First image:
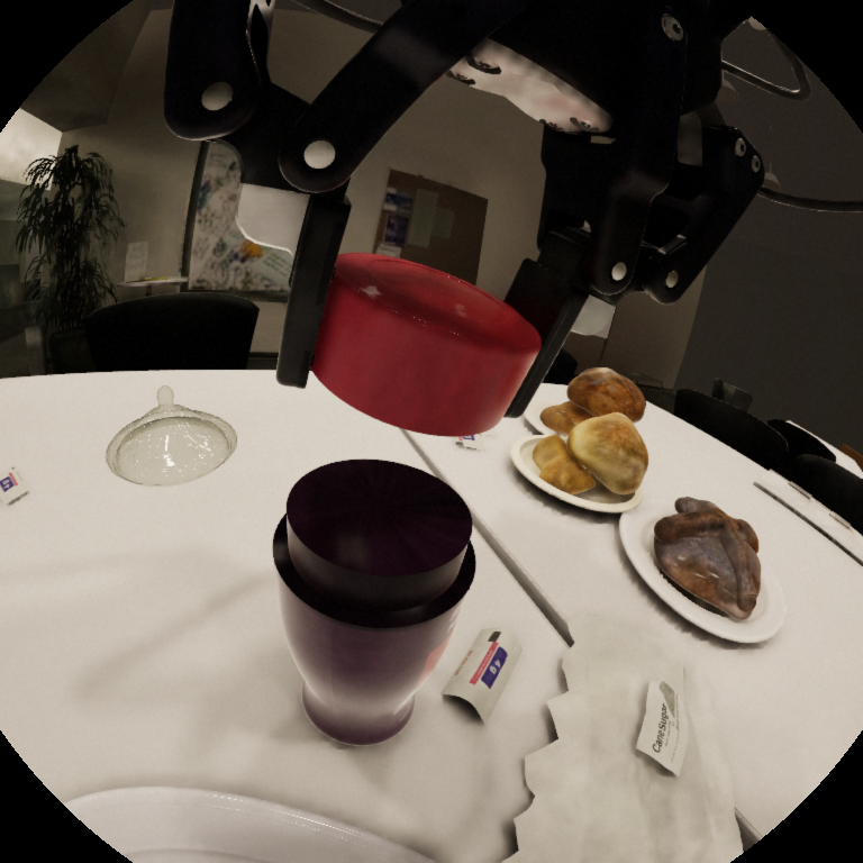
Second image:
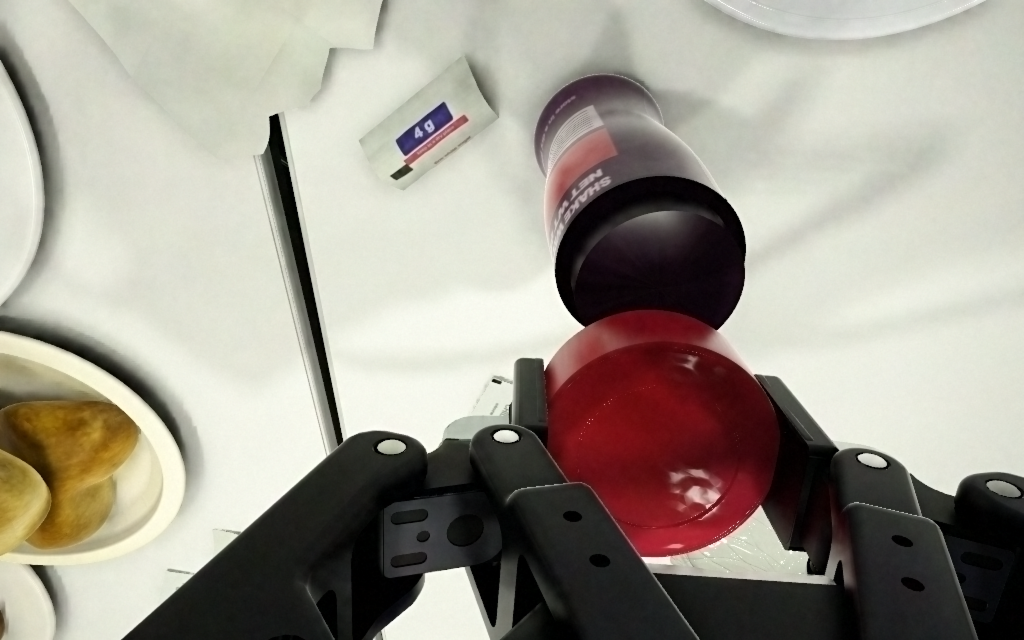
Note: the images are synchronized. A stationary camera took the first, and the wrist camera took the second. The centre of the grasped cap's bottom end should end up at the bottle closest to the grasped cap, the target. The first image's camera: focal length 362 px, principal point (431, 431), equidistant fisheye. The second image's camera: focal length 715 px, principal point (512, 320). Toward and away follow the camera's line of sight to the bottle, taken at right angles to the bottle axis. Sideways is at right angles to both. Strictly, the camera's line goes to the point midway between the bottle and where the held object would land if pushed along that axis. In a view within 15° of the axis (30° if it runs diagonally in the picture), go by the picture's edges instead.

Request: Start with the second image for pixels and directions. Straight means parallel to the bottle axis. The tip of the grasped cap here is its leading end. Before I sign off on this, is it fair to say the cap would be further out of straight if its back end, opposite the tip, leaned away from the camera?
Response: No

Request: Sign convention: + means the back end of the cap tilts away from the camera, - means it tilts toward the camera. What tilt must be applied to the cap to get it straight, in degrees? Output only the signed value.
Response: +16

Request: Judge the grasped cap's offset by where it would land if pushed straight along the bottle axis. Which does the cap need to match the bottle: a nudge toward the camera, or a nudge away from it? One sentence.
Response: It needs a nudge toward the camera.

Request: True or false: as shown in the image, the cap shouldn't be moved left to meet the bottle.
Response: True

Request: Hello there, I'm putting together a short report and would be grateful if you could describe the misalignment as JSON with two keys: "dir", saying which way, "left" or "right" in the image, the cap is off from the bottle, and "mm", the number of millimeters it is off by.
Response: {"dir": "left", "mm": 13.0}

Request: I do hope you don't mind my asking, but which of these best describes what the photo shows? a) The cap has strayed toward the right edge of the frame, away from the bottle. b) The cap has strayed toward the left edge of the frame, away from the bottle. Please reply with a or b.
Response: b
